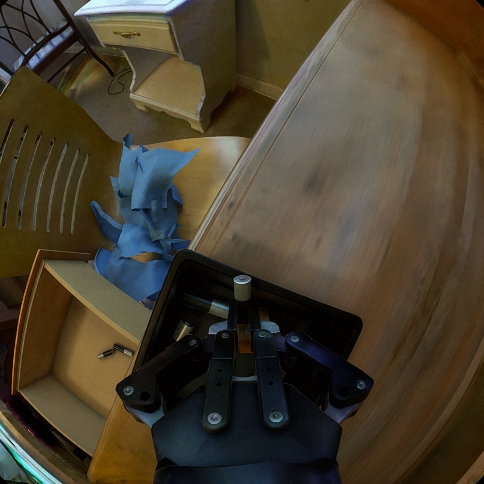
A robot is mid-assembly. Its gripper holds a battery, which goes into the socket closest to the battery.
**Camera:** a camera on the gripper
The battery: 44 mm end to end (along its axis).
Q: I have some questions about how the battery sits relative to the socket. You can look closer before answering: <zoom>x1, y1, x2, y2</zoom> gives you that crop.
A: <zoom>190, 270, 290, 370</zoom>
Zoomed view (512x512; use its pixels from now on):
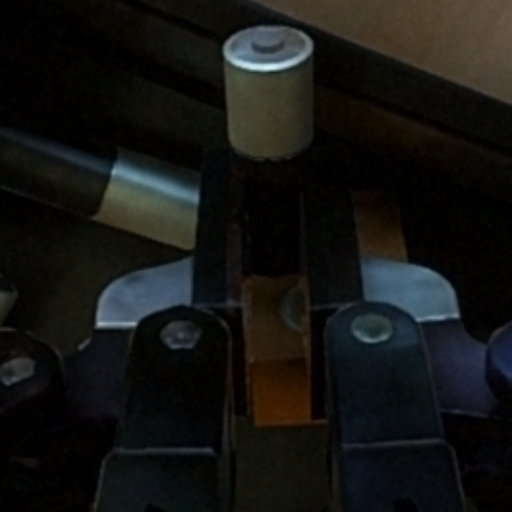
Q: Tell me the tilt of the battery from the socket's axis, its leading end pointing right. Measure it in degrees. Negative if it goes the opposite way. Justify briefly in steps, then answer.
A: Leading end at [276, 257]
30 mm back along its center line: [270, 116]
If it were straight, that would be at [270, 117]
The difference has a component of 0.2 px left
At about 7.17 px/mm, that's 0.2 / 7.17 = 0.0 mm
Its tail end leans asin(0.0 / 30) = 0° that way
Answer: 0
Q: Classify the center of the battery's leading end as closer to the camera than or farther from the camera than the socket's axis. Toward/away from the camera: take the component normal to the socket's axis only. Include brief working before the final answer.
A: Leading end at [276, 257], socket at [330, 306]
Gap along the axis ≈ 9.9 mm
Pushed straight in, it lands at [277, 296]
Its miss has a component of 10.7 px farther from the camera
Scale that way ≈ 4.76 px/mm
Offset = 10.7 / 4.76 = 2.2 mm
Answer: farther
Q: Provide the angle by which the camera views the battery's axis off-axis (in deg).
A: 41°
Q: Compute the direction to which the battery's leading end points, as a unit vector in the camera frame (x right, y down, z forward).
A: [0.03, 0.87, 0.49]
